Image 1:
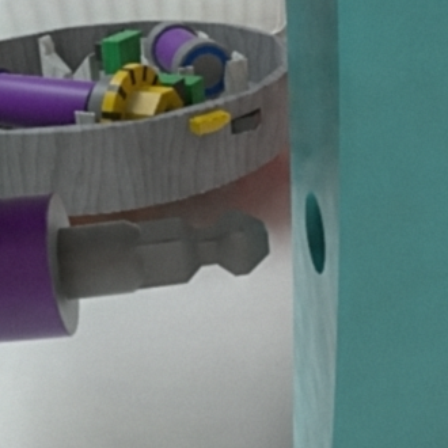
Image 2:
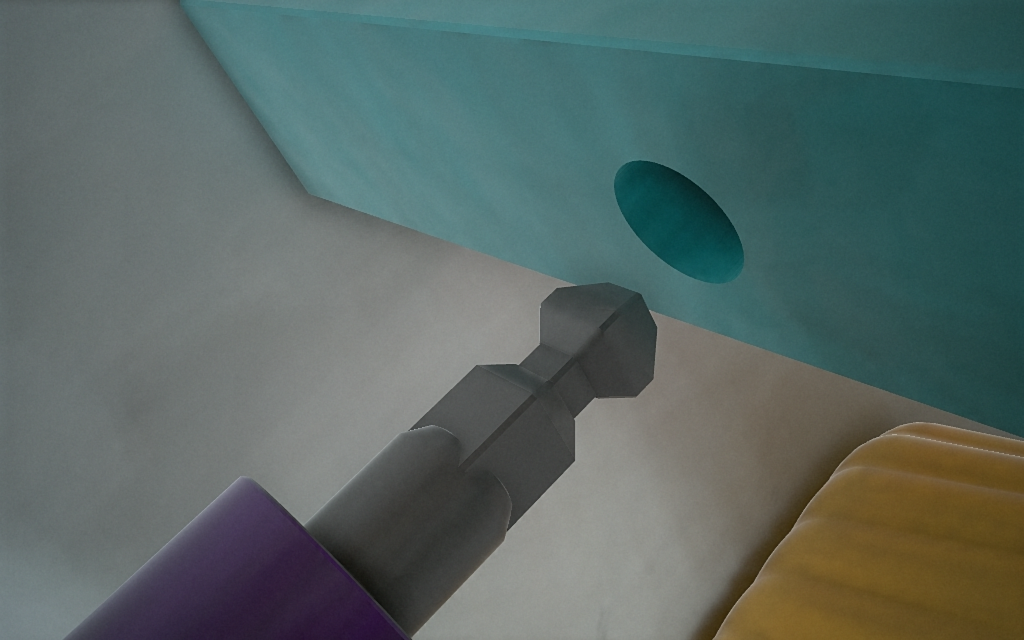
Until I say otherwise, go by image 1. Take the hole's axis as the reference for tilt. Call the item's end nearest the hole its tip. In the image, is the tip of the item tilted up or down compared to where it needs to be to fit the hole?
up
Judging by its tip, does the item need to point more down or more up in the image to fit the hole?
down
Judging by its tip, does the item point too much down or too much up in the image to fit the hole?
up
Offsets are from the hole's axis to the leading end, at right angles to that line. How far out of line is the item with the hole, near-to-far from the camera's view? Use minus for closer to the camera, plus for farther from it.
-2 mm
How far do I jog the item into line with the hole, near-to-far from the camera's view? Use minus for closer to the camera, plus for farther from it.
+2 mm
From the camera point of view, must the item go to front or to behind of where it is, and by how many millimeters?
To behind, 2 mm
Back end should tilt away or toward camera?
toward
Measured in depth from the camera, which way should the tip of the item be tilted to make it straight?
Away from the camera
